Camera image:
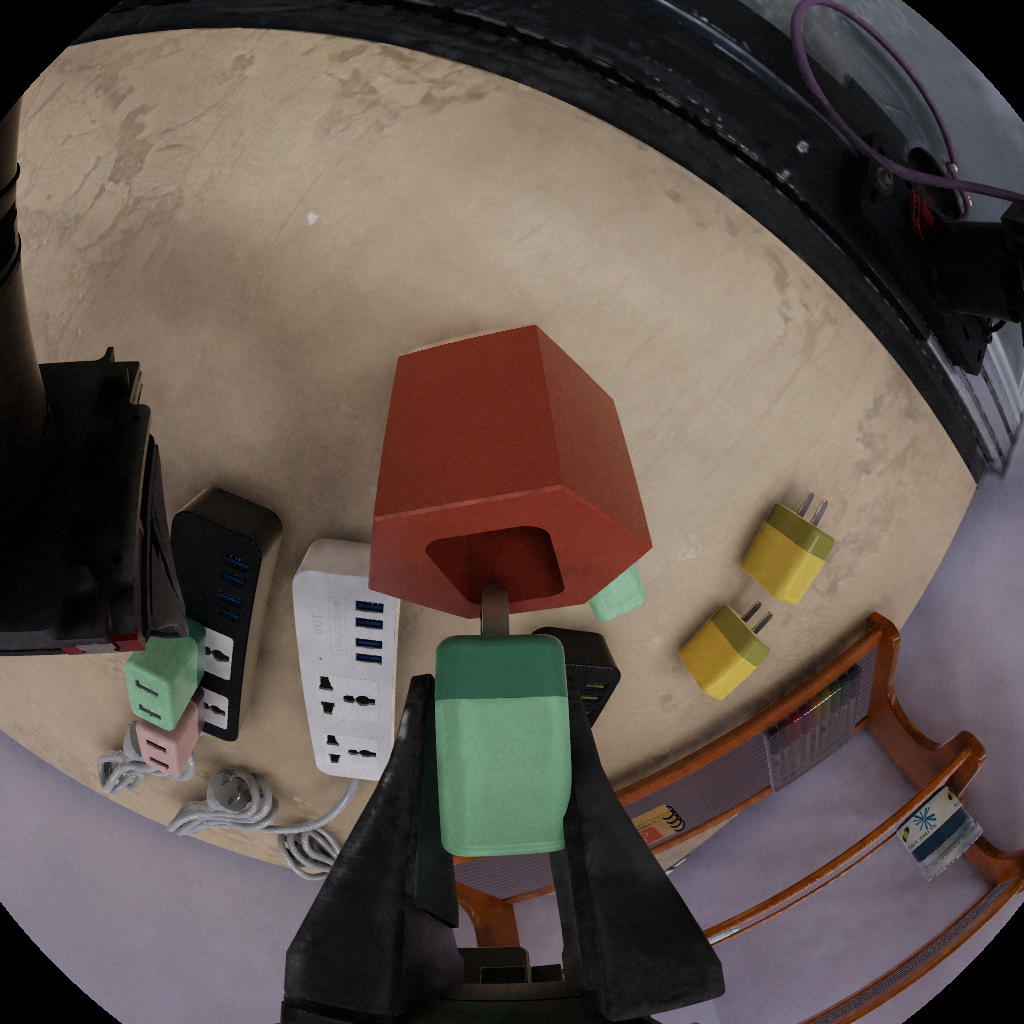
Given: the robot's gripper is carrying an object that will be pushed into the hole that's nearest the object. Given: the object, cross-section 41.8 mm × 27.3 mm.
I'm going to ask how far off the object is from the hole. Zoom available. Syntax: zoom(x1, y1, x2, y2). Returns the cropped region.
zoom(260, 430, 820, 990)
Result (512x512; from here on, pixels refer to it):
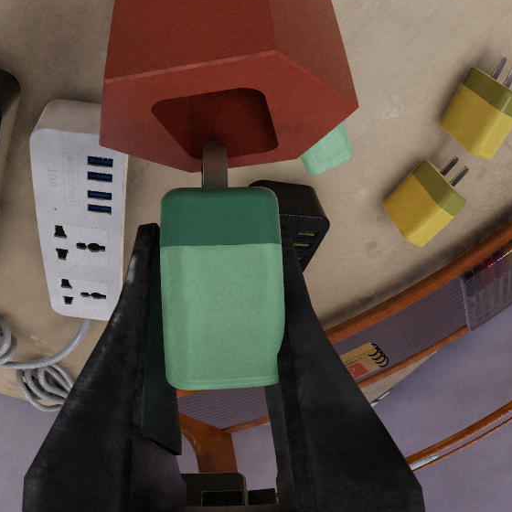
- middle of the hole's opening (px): (221, 130)
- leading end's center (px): (212, 149)
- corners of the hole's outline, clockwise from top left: (143, 102), (261, 84), (280, 150), (194, 161)
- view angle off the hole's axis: 66°
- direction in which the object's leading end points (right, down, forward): [-0.05, -0.86, 0.52]
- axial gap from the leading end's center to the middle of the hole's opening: 2.9 mm
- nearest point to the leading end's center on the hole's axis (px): (222, 140)
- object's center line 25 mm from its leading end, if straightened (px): (217, 237)
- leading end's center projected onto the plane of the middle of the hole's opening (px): (212, 140)
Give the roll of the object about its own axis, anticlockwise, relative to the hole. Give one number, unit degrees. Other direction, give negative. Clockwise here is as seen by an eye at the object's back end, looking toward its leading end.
-18
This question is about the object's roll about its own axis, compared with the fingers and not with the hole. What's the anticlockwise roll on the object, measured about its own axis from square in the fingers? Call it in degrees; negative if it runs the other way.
-7
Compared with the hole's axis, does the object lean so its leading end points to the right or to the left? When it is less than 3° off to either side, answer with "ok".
ok
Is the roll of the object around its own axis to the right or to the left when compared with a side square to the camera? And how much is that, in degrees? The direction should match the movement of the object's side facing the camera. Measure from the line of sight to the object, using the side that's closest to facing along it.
right, 4°
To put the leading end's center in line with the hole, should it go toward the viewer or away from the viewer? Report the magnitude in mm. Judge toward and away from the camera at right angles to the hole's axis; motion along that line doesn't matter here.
toward, 6.5 mm
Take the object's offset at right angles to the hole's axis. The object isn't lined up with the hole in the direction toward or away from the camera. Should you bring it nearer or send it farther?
Nearer
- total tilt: 1°
